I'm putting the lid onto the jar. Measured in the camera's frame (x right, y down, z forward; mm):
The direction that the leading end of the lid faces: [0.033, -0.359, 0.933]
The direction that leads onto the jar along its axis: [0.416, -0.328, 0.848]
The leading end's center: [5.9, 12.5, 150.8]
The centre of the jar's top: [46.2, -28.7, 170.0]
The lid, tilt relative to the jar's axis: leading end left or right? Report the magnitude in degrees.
left, 23°

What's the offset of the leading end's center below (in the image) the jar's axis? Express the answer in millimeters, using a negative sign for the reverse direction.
32

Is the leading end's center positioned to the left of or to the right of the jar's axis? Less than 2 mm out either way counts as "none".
left
